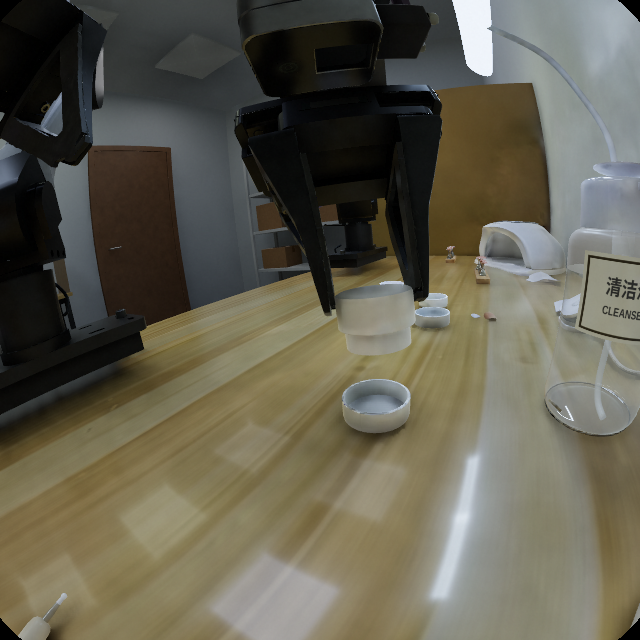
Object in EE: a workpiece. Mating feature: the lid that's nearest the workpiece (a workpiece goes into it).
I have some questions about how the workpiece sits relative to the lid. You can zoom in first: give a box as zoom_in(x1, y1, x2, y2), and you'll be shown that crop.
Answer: zoom_in(300, 250, 490, 440)
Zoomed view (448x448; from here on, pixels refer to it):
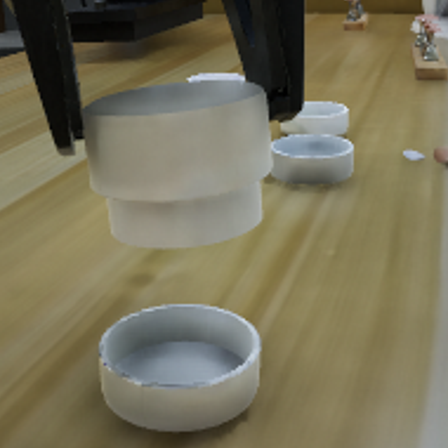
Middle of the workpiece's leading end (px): (186, 220)
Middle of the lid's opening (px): (179, 341)
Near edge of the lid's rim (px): (179, 384)
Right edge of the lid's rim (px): (254, 338)
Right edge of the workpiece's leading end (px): (261, 212)
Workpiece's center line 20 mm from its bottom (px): (174, 116)
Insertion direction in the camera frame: [0.10, 0.95, 0.28]
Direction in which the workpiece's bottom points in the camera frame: [0.15, 0.96, 0.22]
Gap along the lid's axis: 27.6 mm
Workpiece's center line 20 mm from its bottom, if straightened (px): (181, 117)
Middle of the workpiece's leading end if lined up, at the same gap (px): (175, 217)
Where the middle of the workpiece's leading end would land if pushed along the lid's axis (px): (189, 345)
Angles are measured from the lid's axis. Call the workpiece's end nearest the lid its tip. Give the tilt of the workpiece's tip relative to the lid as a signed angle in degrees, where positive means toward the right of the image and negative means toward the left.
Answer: +3°
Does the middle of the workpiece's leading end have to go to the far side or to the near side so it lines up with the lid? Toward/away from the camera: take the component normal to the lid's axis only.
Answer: Far side
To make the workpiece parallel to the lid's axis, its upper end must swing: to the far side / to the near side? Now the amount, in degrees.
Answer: Near side, 3°
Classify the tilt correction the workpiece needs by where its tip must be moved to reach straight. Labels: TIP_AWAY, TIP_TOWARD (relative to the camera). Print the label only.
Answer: TIP_AWAY
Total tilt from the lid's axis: 5°
